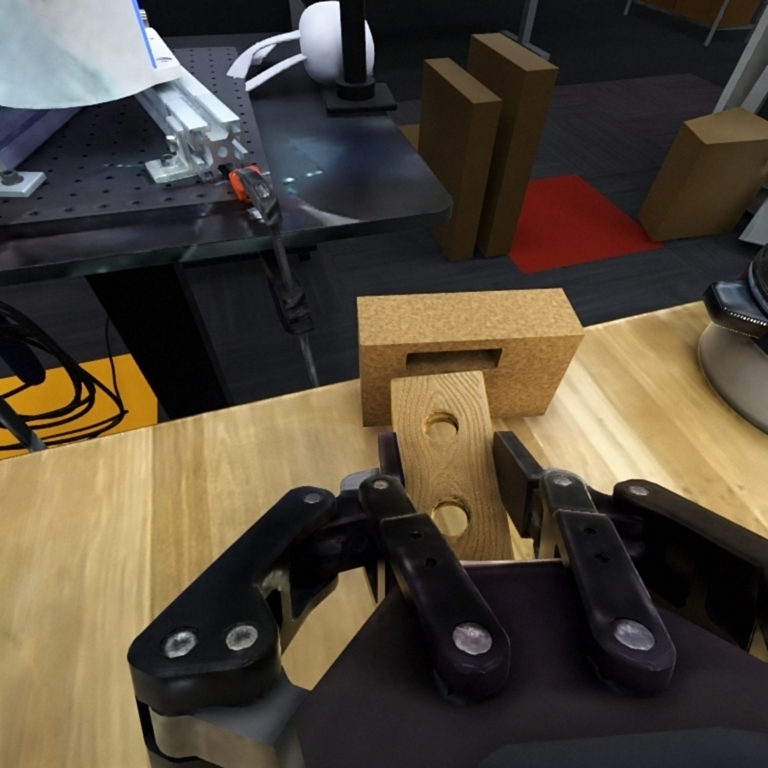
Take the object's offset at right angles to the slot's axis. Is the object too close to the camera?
Yes.
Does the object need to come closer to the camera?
No.
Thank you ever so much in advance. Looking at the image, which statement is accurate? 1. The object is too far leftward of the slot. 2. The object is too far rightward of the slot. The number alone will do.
1
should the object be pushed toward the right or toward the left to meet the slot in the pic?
toward the right
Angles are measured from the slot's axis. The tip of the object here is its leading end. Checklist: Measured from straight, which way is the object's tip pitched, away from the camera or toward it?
The tip is pitched 4° toward the camera.
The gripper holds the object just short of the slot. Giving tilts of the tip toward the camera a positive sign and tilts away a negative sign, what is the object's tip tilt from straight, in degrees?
+4°
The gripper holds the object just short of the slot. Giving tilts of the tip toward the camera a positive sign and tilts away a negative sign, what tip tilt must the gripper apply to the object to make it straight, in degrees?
-4°
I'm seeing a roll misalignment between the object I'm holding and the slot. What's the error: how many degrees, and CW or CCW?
9° CCW
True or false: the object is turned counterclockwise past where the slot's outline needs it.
True
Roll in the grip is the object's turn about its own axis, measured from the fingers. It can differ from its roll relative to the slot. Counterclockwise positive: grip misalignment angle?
+9°
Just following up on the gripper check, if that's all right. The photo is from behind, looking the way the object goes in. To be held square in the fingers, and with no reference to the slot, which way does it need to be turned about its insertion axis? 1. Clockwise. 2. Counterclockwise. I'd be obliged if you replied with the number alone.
1
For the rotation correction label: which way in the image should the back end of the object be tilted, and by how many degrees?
Right, 5°
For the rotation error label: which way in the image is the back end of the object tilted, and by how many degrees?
Left, 5°
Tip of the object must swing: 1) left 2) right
1
